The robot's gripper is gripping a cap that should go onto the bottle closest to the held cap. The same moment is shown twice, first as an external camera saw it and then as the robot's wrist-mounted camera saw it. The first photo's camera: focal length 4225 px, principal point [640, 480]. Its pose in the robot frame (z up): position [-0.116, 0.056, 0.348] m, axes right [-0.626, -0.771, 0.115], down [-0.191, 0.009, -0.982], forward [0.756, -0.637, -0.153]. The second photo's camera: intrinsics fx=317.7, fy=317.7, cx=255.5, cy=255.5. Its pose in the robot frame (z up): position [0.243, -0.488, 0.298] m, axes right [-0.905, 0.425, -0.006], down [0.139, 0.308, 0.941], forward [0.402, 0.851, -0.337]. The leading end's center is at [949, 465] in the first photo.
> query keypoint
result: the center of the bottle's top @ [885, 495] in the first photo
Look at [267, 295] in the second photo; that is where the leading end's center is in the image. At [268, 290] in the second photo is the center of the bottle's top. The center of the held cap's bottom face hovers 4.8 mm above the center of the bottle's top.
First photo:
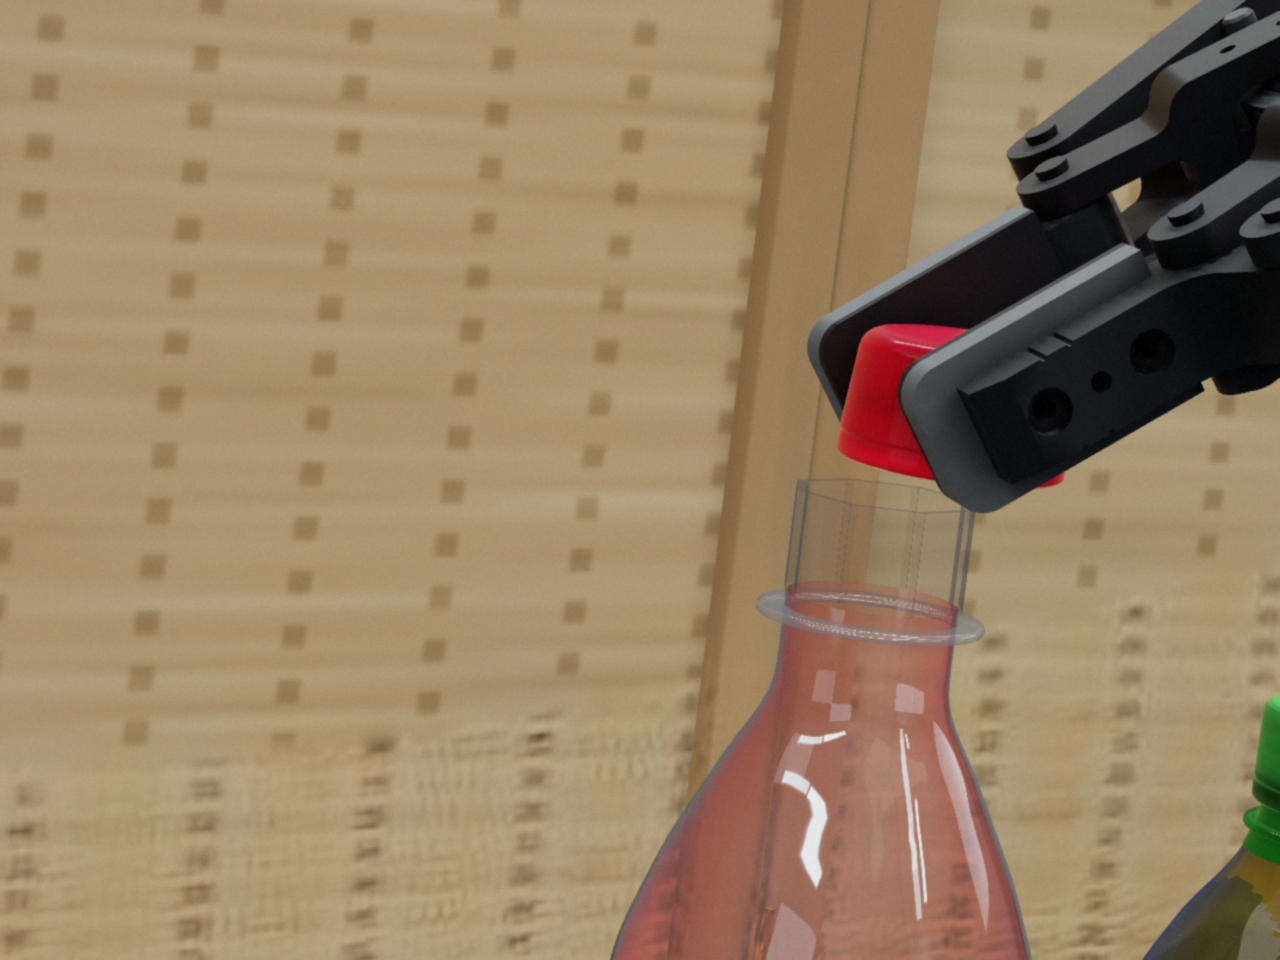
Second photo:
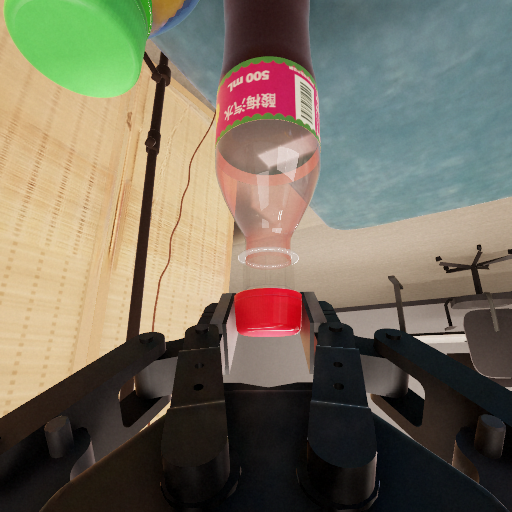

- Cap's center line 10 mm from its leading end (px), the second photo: [268, 316]
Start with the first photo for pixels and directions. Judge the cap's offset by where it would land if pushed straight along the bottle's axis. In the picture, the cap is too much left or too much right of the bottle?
Too much right
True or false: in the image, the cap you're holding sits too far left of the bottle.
False
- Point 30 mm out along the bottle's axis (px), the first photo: [912, 281]
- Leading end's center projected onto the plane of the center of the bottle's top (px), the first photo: [945, 499]
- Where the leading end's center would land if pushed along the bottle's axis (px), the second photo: [267, 286]
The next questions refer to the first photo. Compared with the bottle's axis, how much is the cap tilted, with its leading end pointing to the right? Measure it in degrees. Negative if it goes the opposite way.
-1
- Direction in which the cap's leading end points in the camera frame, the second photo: [-0.01, -0.94, 0.35]
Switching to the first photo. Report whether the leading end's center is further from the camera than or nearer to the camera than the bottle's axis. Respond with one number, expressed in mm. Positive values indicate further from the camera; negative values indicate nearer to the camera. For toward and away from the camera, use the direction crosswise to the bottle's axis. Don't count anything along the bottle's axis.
+3.6
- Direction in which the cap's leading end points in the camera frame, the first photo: [-0.13, 0.98, 0.16]
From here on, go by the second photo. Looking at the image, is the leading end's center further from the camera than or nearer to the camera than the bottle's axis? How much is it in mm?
9.1 mm nearer
